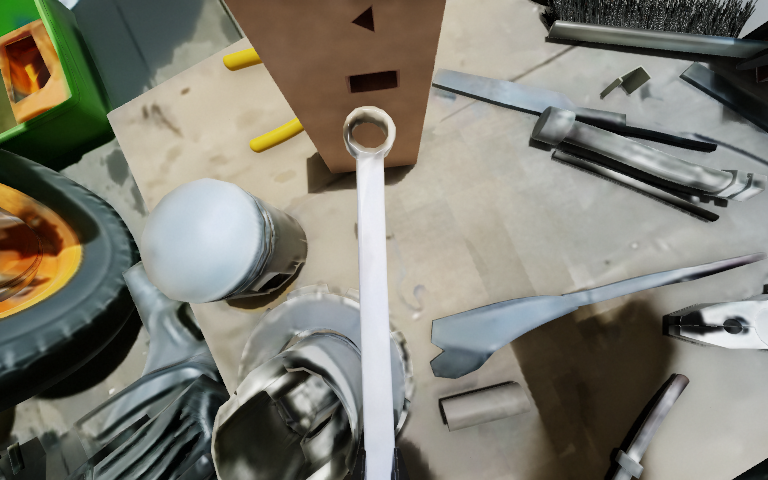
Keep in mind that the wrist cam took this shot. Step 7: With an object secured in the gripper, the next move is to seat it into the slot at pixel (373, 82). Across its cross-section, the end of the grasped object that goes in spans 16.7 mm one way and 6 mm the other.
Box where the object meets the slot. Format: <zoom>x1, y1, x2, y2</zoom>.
<zoom>140, 0, 600, 460</zoom>
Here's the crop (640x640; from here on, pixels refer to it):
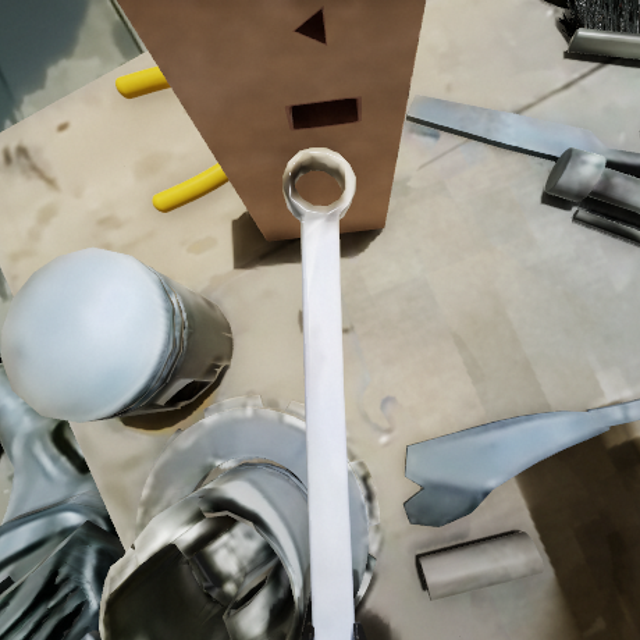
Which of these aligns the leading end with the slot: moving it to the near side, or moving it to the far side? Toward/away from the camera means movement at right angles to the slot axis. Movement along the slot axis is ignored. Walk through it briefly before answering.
Leading end at [318, 154], slot at [324, 114]
Gap along the axis ≈ 22.5 mm
Pushed straight in, it lands at [310, 71]
Its miss has a component of 43.8 px to the near side
Scale that way ≈ 3.2 px/mm
Offset = 43.8 / 3.2 = 13.7 mm
Answer: Far side
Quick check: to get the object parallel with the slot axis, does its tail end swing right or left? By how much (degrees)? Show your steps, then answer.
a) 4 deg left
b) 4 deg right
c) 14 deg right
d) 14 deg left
Leading end at [318, 154]
50 mm back along its center line: [324, 367]
If it were straight, that would be at [339, 366]
The difference has a component of 15.2 px left
At about 4.59 px/mm, that's 15.2 / 4.59 = 3.3 mm
Its tail end leans asin(3.3 / 50) = 4° that way, so its leading end points right
Answer: b
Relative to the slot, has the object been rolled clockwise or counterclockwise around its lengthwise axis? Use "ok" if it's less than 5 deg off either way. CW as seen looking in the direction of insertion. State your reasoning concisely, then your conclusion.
Across its leading end, its midline runs from [297, 153] to [339, 155]
Matched to the slot, that would run from [297, 155] to [339, 153]
So it's rolled about 11° clockwise
Answer: Clockwise
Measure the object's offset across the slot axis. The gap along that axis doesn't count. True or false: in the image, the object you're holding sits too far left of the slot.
True
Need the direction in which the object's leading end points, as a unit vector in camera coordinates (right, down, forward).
[-0.03, -1.00, 0.09]
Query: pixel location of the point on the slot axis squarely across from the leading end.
[332, 186]
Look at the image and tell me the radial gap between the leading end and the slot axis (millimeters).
13.9 mm
